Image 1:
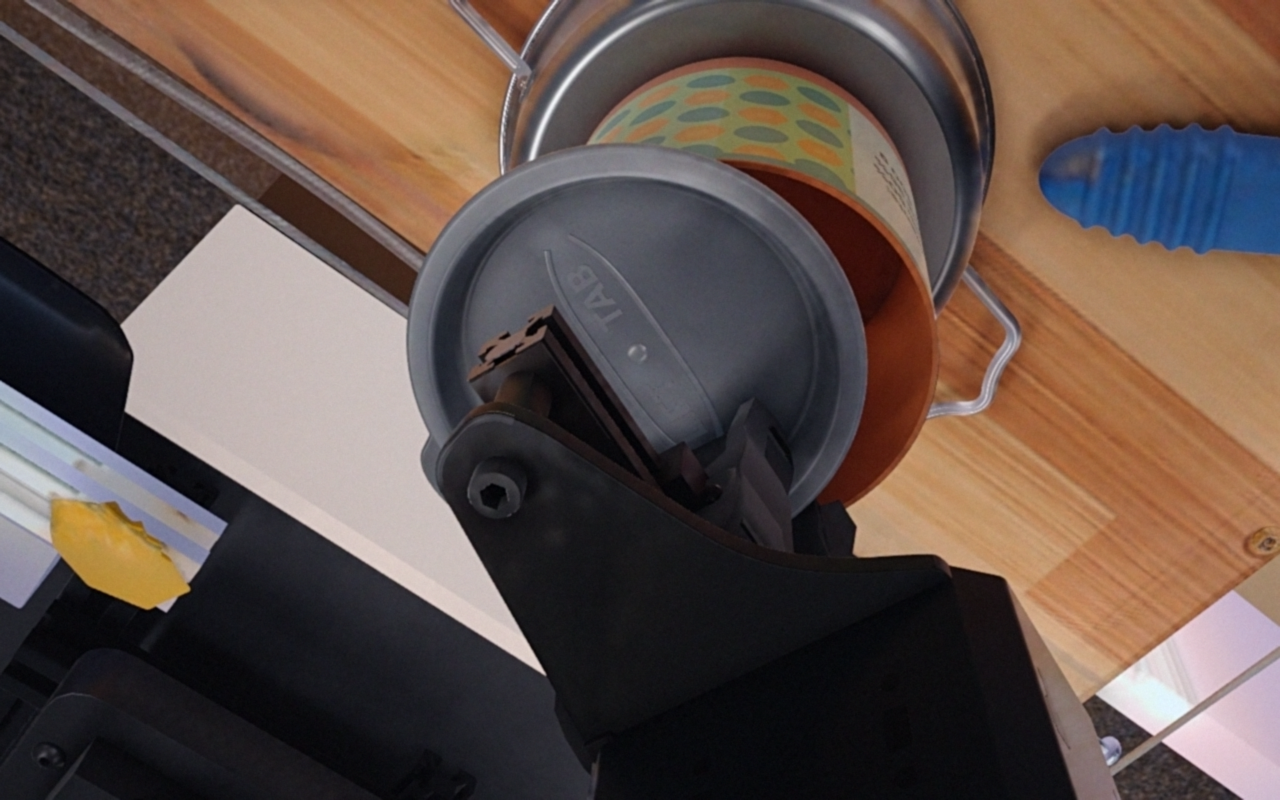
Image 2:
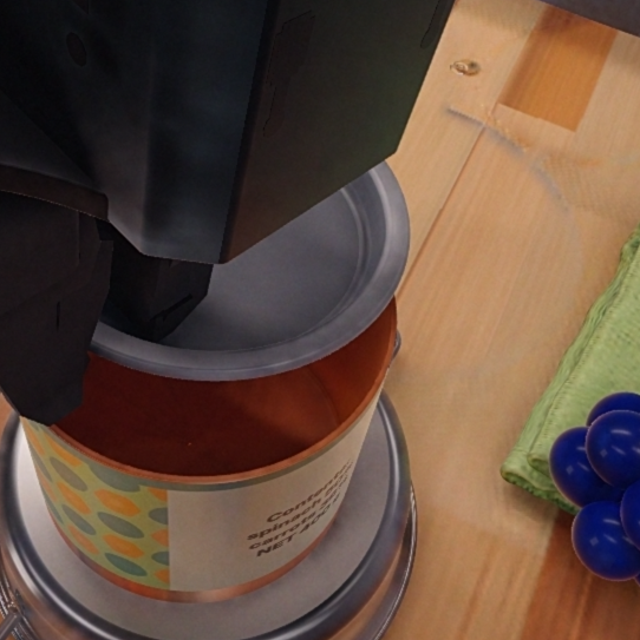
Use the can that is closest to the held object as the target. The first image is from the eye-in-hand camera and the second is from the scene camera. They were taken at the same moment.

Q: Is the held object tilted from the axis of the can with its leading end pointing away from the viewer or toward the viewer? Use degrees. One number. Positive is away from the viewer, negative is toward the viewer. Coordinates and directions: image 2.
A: -3
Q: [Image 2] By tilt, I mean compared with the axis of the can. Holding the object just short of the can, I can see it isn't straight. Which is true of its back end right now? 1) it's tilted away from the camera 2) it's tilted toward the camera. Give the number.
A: 1
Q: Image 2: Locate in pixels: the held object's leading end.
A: [209, 230]
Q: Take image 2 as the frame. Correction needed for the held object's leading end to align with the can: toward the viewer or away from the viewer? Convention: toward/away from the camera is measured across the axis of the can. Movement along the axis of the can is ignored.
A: Toward
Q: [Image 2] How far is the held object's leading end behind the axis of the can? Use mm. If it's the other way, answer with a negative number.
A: +12.3
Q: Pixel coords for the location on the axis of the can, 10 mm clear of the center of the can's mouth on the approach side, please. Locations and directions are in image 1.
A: [718, 398]
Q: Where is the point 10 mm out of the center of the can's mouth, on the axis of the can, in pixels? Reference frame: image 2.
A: [204, 261]
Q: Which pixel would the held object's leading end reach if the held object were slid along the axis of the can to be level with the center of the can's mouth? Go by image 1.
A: [639, 345]
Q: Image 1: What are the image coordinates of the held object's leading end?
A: [638, 352]
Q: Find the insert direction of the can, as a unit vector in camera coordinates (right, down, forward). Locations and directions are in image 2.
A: [-0.13, 0.59, 0.80]
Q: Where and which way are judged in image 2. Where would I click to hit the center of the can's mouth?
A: [203, 298]
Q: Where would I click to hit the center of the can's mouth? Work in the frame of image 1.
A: [721, 364]
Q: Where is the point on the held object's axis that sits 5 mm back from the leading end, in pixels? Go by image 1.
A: [633, 367]
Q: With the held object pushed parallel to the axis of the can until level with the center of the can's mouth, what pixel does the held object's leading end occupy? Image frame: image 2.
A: [208, 238]
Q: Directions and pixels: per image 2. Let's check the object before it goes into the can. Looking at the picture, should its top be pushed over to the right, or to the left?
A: Left
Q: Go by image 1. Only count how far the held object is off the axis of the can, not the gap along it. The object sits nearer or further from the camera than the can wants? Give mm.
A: Nearer, 1.4 mm.
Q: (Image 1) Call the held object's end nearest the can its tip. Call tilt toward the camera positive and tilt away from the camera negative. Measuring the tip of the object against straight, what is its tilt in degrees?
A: -2°
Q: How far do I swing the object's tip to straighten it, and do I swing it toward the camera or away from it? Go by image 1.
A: 2°, toward the camera
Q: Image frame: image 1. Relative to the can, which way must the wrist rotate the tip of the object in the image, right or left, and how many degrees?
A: Left, 3 degrees
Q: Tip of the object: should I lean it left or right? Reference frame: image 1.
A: Left.
